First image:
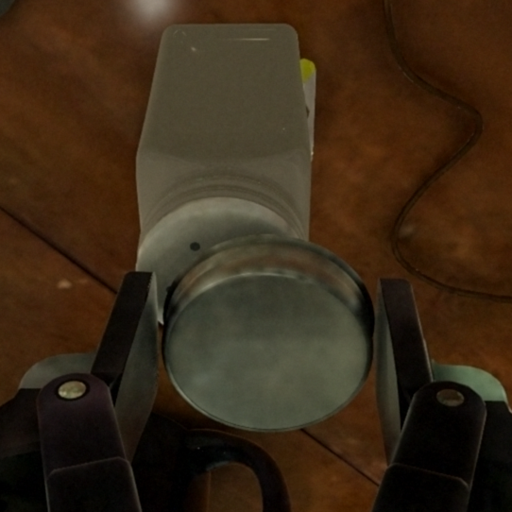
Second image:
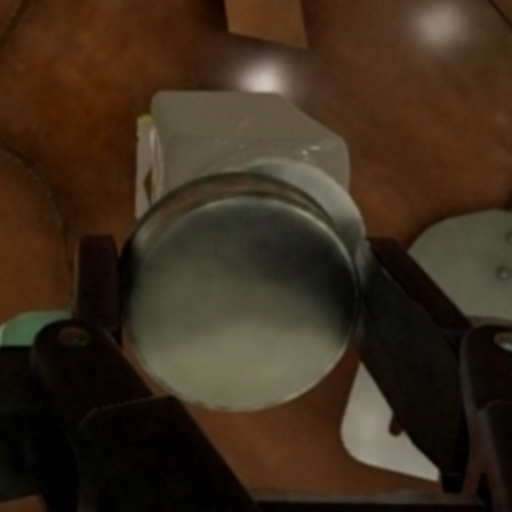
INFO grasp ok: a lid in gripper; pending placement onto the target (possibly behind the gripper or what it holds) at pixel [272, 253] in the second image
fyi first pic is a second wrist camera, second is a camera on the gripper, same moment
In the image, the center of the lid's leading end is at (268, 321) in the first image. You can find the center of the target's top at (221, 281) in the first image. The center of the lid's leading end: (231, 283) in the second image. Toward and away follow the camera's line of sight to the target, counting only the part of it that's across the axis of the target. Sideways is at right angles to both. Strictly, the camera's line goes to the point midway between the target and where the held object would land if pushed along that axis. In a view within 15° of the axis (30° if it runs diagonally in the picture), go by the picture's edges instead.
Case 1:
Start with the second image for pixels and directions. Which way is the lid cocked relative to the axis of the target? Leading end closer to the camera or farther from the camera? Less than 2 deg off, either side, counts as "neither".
Closer
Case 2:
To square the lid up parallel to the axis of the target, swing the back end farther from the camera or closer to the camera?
Closer
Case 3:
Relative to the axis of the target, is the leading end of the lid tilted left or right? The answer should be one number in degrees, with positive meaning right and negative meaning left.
0
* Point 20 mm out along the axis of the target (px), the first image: (217, 341)
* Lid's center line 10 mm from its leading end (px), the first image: (267, 352)
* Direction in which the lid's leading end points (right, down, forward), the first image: [0.04, -0.52, 0.85]
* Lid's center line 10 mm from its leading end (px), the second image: (241, 304)
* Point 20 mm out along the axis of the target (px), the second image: (293, 287)
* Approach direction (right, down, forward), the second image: [0.04, -0.23, 0.97]
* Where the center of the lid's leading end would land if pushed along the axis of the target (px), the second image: (220, 258)
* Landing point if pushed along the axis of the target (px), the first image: (268, 277)
